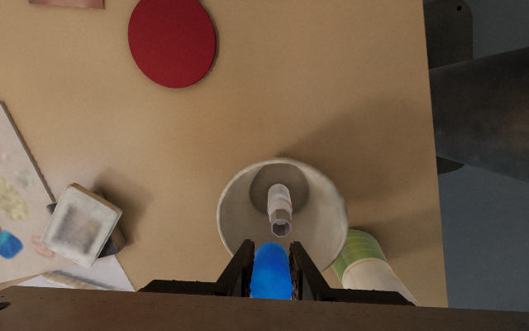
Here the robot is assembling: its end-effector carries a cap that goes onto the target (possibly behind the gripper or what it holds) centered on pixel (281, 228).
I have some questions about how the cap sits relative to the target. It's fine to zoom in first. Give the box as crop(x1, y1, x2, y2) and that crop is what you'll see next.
crop(180, 161, 350, 331)
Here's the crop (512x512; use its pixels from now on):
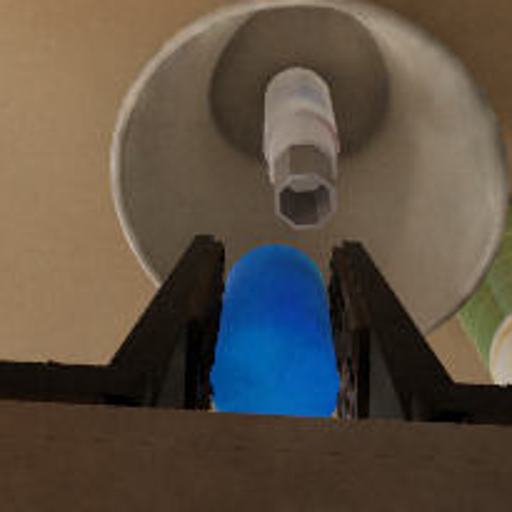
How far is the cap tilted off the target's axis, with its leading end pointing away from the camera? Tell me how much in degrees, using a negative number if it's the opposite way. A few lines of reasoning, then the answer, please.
If it were straight, the cap would be seen about 37° from end-on
It's seen about 26° from end-on
Its back end leans 37 - 26 = 11° closer to the camera, so its leading end points farther from the camera
=> 11
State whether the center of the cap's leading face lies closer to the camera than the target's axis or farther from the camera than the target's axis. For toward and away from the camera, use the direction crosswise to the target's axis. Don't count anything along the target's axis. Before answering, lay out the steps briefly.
Leading end at [275, 293], target at [305, 201]
Gap along the axis ≈ 36.2 mm
Pushed straight on, it lands at [275, 211]
Its miss has a component of 8.6 px farther from the camera
Scale that way ≈ 3.11 px/mm
Offset = 8.6 / 3.11 = 2.8 mm
=> farther
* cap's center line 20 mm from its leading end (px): [275, 338]
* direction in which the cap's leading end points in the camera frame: [0.03, -0.06, 1.00]
